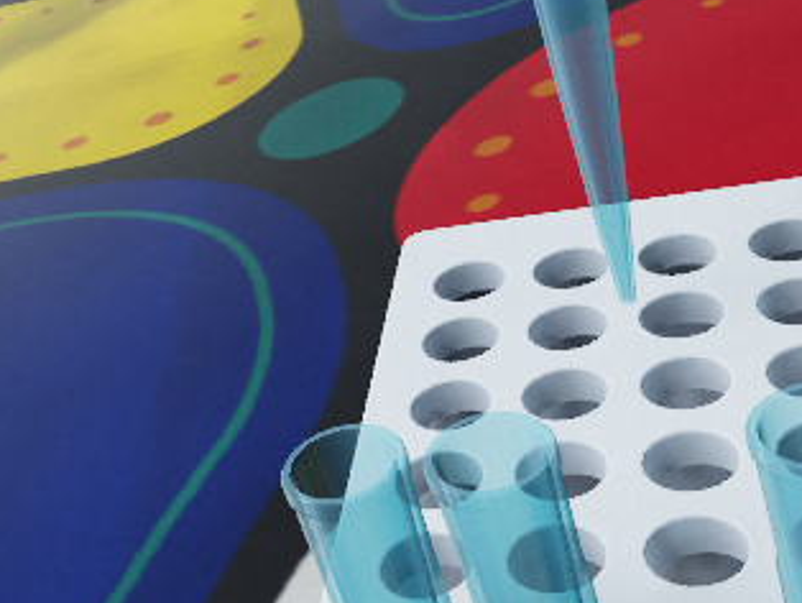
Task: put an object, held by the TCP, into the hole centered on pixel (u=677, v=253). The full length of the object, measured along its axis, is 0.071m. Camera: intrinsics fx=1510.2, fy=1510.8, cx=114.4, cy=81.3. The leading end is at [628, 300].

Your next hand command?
Swing the object's upper end 2.5° to the left, pivoting on its leading end. Move the object 5.5 mm to the right and 9.6 mm further from the camera. Then slide it straight in.
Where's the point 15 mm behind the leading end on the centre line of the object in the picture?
[601, 163]
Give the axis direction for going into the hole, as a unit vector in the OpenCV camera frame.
[0.32, 0.88, 0.34]
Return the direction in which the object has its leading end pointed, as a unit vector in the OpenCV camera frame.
[0.28, 0.89, 0.35]
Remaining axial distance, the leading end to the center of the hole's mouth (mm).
1.8 mm
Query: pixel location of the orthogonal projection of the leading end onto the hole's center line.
[674, 238]
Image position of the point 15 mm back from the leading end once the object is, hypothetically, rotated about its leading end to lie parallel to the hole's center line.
[594, 165]
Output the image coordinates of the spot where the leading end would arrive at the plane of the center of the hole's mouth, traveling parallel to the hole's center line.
[632, 316]
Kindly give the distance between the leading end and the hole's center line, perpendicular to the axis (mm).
11.1
